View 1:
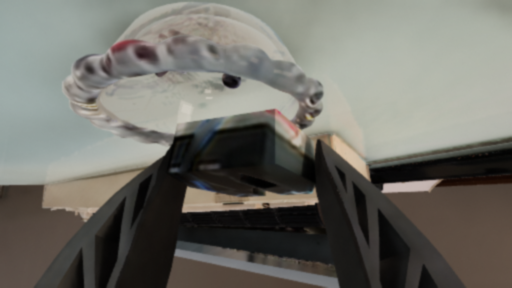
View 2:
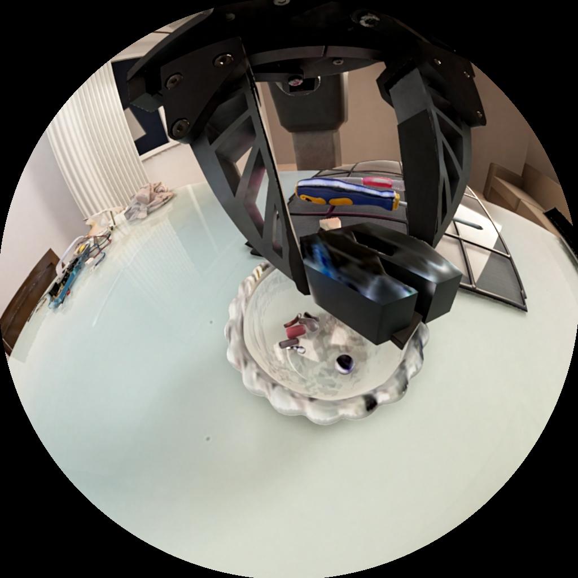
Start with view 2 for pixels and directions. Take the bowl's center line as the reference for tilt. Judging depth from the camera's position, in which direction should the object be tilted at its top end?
Toward the camera's position
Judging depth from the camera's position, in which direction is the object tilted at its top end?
Away from the camera's position
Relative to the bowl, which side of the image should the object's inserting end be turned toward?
Left
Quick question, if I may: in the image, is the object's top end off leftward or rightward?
It is off 4° leftward.
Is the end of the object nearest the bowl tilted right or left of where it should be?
right
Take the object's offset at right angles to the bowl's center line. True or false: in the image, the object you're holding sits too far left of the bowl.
False
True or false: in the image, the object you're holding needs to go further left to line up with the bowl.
True
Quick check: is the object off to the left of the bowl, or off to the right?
It's off to the right.
